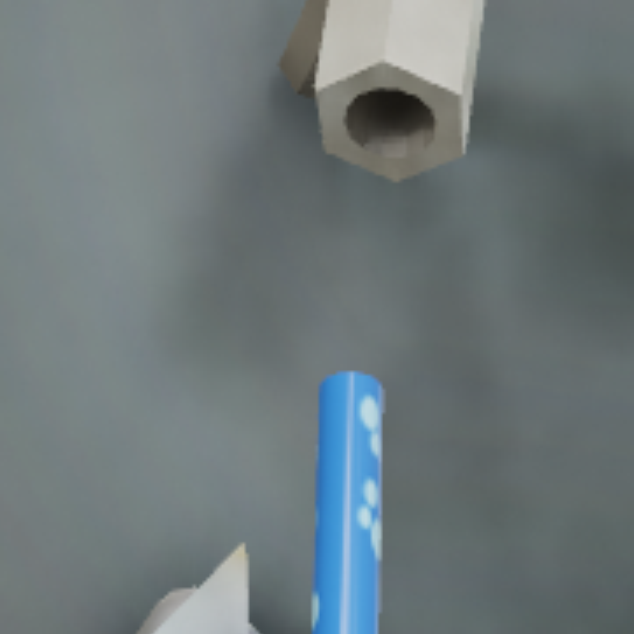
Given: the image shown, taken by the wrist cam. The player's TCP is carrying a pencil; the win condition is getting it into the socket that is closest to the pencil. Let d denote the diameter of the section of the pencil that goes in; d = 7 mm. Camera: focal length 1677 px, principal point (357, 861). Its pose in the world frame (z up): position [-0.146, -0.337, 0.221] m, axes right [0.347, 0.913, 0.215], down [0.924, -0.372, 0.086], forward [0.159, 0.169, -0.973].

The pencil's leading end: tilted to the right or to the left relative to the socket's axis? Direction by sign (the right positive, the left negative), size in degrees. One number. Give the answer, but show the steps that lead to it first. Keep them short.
Leading end at (350, 388)
20 mm back along its center line: (346, 554)
If it were straight, that would be at (327, 550)
The difference has a component of 20.2 px to the right
At about 9.46 px/mm, that's 20.2 / 9.46 = 2.1 mm
Its tail end leans asin(2.1 / 20) = 6° that way, so its leading end points to the left
So: -6
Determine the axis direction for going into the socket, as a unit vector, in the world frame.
[-0.78, 0.52, -0.36]
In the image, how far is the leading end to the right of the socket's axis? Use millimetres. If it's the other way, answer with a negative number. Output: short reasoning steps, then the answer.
Leading end at (350, 388), socket at (390, 124)
Gap along the axis ≈ 35.3 mm
Pushed straight in, it lands at (388, 128)
Its miss has a component of 0.9 px to the left
Scale that way ≈ 8.65 px/mm
Offset = 0.9 / 8.65 = 0.1 mm
So: -0.1
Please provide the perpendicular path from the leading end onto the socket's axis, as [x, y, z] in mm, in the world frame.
[-0.2, 0.1, 0.7]
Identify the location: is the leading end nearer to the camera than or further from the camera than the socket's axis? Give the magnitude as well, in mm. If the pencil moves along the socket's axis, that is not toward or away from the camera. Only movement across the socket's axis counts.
further, 0.7 mm
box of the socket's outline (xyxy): [343, 88, 437, 157]
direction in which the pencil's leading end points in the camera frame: [0.02, -0.96, 0.29]
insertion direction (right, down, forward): [0.12, -0.94, 0.31]
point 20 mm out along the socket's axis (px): (369, 268)
